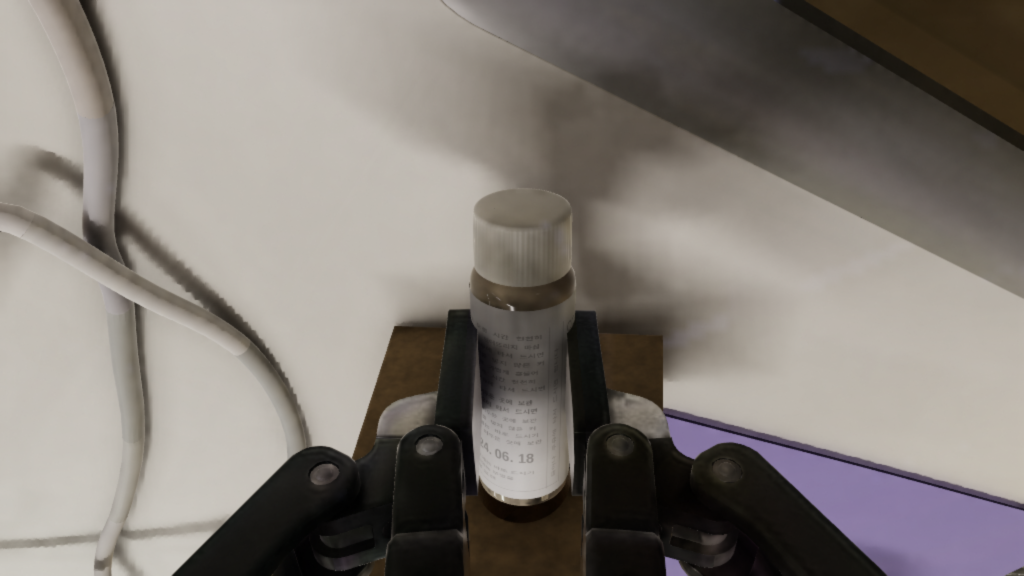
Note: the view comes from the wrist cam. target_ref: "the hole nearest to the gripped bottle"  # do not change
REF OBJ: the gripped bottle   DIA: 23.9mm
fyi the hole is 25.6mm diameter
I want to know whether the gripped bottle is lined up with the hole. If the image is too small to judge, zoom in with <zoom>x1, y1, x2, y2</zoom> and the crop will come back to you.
<zoom>350, 140, 780, 570</zoom>
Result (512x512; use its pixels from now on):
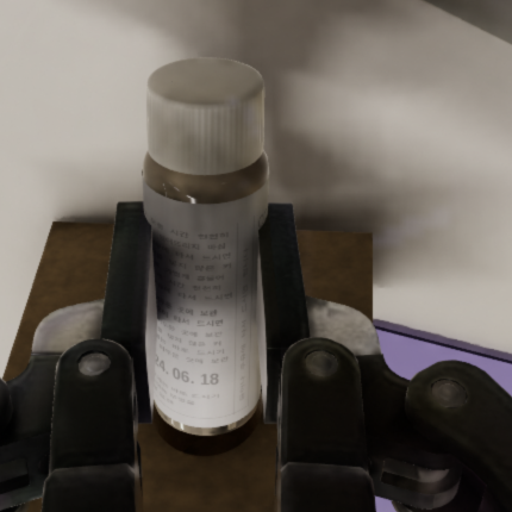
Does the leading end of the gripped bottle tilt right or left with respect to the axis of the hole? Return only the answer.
Left
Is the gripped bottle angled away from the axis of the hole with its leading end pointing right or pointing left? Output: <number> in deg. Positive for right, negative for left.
-7
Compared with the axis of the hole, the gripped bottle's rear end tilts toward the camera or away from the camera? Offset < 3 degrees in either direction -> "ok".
Away
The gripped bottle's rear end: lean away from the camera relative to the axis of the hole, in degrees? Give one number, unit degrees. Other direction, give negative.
+14
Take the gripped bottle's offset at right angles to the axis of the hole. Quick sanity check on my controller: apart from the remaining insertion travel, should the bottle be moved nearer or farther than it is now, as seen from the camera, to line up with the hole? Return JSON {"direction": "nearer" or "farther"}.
{"direction": "farther"}
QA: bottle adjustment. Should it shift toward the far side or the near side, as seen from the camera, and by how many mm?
Far side, 1.9 mm
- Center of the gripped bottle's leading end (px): [206, 399]
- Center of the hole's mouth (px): [206, 403]
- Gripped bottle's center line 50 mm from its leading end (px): [205, 210]
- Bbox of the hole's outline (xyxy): [150, 355, 262, 455]
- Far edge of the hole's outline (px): [197, 356]
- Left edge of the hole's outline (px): [151, 413]
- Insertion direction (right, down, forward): [0.10, 0.69, 0.71]
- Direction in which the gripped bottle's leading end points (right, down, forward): [0.01, 0.86, 0.51]
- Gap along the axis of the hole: 0.50 cm
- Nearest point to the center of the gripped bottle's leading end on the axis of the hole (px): [204, 392]
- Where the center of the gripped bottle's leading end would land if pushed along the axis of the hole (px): [208, 410]
